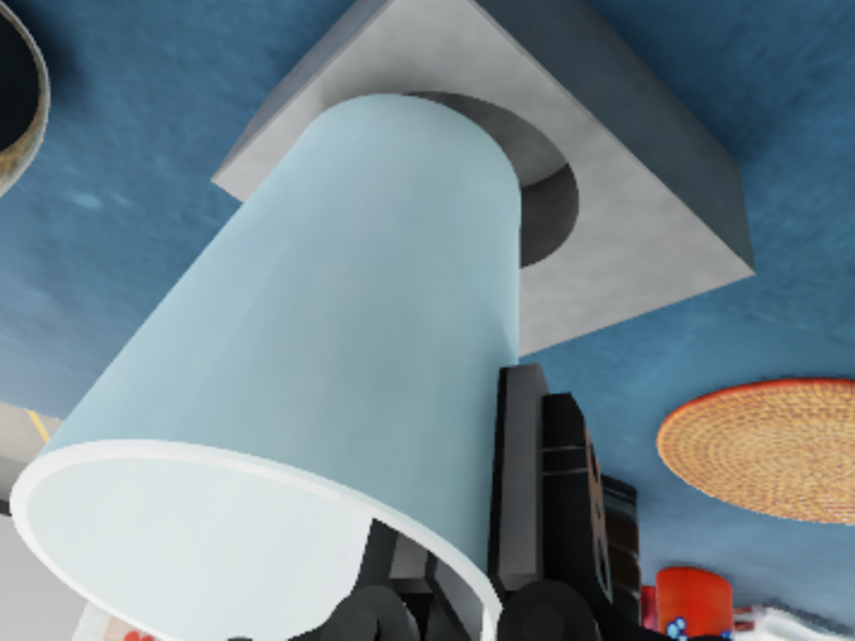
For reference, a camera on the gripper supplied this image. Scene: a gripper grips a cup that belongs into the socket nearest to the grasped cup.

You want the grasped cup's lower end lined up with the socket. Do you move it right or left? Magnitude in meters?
0.0125 m right

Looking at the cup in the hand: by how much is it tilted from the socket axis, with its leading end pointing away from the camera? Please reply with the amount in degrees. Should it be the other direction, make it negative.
9

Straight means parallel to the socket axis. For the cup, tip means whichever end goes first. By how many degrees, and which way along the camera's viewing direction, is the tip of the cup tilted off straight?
9° away from the camera

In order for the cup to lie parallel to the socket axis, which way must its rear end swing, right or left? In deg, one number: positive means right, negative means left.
0

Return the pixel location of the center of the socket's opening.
[450, 194]

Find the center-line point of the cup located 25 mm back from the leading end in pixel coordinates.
[382, 257]

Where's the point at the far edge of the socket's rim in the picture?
[424, 265]

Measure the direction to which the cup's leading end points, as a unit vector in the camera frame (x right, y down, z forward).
[0.16, -0.58, 0.80]

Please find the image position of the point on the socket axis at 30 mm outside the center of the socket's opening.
[426, 276]

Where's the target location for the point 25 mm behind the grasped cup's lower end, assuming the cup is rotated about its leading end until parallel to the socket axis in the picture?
[378, 267]

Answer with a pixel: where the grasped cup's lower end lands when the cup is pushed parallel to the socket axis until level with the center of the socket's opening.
[410, 180]
